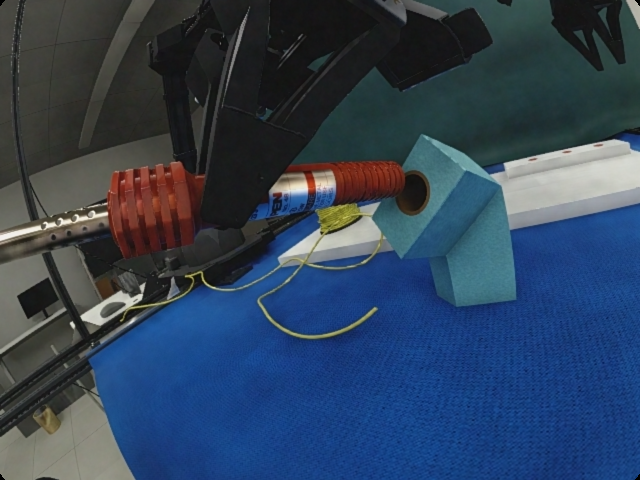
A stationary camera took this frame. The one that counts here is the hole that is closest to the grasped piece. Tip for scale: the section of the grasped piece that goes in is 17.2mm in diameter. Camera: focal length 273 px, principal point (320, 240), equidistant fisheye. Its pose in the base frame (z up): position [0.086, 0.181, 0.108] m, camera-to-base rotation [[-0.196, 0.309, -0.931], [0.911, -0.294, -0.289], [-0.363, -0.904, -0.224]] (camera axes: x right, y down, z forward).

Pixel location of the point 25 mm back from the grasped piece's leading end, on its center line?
(351, 182)

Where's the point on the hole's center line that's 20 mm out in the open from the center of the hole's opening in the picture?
(382, 187)

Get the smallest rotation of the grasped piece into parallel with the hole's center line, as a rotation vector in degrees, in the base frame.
[-8, -8, 0]

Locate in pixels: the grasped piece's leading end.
(392, 179)

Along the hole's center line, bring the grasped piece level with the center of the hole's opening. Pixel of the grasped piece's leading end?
(404, 181)

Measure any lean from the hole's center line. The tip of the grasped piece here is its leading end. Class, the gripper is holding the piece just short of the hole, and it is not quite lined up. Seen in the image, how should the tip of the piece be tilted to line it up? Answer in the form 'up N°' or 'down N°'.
down 11°

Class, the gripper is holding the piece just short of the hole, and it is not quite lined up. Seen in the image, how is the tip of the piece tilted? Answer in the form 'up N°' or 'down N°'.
up 11°

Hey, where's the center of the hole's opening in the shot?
(411, 192)

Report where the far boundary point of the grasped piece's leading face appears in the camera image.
(379, 177)

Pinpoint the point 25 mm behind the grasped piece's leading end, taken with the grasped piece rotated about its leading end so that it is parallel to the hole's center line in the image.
(350, 171)

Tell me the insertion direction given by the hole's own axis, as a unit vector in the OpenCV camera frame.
[0.85, -0.01, 0.53]

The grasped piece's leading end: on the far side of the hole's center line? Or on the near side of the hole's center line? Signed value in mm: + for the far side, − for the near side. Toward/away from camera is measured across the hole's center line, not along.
6

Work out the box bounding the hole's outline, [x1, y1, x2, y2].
[397, 174, 426, 211]

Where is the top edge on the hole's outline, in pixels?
(414, 174)

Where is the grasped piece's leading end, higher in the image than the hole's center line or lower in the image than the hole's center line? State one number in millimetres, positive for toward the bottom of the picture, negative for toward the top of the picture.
-5

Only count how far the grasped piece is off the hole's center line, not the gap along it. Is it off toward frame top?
Yes

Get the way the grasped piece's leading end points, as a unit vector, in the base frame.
[-0.70, 0.67, -0.24]

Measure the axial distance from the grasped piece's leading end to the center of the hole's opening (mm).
8

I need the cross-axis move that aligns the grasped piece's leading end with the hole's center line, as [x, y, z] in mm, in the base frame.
[5.0, 1.6, -5.6]
